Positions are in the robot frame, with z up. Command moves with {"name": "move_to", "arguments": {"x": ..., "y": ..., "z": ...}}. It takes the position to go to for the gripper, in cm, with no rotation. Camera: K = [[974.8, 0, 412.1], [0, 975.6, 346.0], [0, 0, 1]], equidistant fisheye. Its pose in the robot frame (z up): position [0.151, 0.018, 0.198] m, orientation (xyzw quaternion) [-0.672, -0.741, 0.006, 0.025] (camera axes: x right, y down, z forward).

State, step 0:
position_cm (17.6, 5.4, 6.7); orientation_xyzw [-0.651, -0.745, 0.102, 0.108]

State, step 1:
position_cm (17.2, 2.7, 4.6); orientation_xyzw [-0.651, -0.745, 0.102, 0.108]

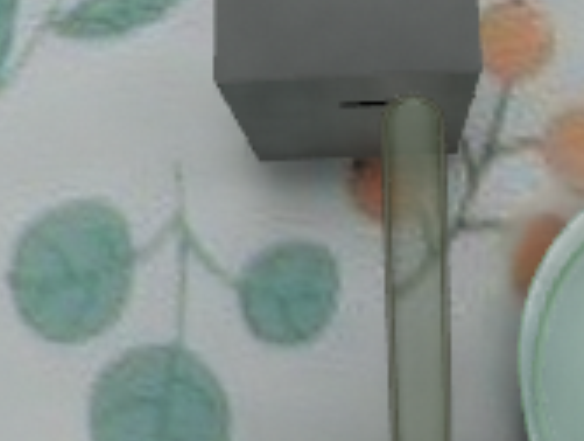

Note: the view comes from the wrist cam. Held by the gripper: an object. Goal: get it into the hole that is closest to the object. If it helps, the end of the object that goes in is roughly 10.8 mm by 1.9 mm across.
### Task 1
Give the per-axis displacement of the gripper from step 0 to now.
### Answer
(-0.4, -2.7, -2.1)

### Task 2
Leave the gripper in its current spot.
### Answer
{"name": "move_to", "arguments": {"x": 17.2, "y": 2.7, "z": 4.6}}
